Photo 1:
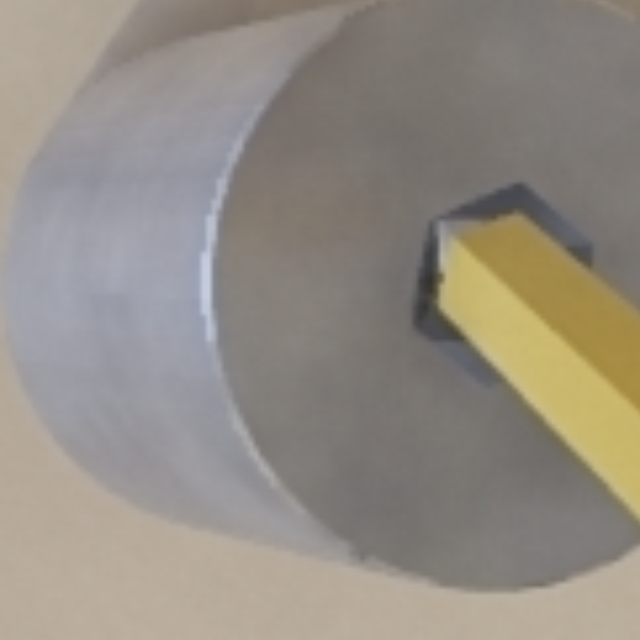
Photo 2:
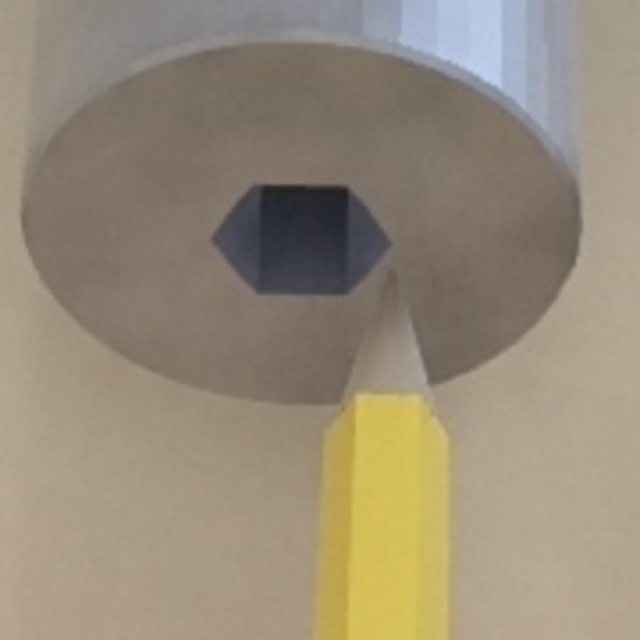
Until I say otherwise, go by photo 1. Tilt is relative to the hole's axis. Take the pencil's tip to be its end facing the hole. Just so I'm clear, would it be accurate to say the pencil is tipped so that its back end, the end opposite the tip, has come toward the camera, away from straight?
Yes
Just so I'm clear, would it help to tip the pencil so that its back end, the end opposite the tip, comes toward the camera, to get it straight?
No
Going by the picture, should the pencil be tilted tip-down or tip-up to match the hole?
tip-down
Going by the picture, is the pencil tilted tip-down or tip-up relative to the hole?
tip-up
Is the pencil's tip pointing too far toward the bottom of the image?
No
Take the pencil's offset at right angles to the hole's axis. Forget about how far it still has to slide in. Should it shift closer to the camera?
No
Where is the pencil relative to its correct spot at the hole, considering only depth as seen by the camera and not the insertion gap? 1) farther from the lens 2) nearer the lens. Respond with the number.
2
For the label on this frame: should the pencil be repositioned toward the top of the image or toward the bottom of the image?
Bottom
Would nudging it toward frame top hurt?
Yes
